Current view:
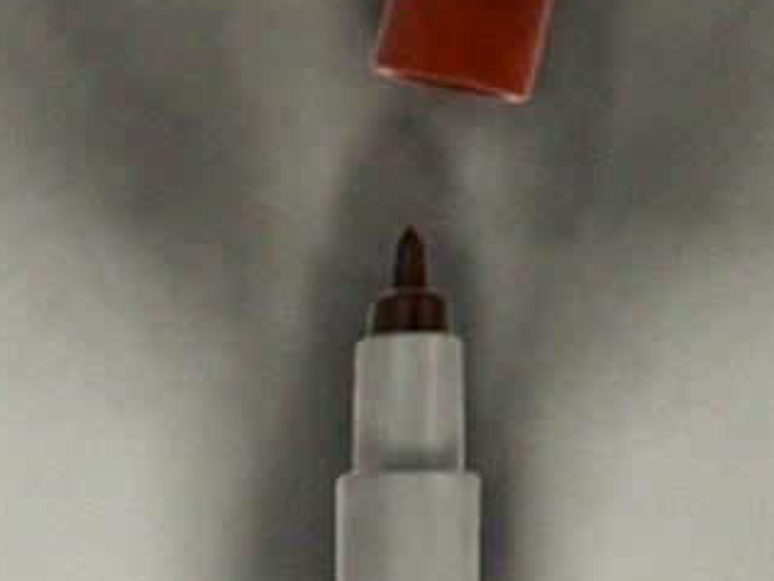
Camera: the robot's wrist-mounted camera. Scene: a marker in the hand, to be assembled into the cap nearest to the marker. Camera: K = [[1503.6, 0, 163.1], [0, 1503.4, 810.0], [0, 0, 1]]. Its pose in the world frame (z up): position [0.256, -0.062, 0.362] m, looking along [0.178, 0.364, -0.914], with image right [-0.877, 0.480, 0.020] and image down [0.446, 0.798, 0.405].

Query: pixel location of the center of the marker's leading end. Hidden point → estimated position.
(410, 223)
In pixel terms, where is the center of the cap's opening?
(448, 85)
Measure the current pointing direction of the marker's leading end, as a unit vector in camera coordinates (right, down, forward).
[-0.01, -0.99, -0.11]
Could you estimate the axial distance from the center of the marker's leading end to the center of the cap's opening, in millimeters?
14 mm
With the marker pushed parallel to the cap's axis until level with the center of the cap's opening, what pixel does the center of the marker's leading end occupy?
(444, 82)
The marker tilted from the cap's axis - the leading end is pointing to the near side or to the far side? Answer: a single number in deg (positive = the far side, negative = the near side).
15.9
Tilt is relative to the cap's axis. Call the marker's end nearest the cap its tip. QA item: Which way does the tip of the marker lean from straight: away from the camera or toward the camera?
The tip leans 15.9° away from the camera.
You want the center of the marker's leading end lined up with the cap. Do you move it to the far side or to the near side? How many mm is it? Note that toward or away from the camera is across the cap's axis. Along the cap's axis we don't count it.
Hard to tell from this view: somewhere between 9 mm to the near side and 6 mm to the far side. I'd look again from closer, or from another side.
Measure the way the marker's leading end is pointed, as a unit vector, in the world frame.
[-0.46, -0.84, -0.30]
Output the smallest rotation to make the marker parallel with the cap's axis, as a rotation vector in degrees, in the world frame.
[-14, 11, -11]
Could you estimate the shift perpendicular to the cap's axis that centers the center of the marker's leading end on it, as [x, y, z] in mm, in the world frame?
[-0.8, 0.6, -2.7]
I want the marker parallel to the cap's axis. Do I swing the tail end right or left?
Left
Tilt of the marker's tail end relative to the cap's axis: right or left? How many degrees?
Right, 13.7°
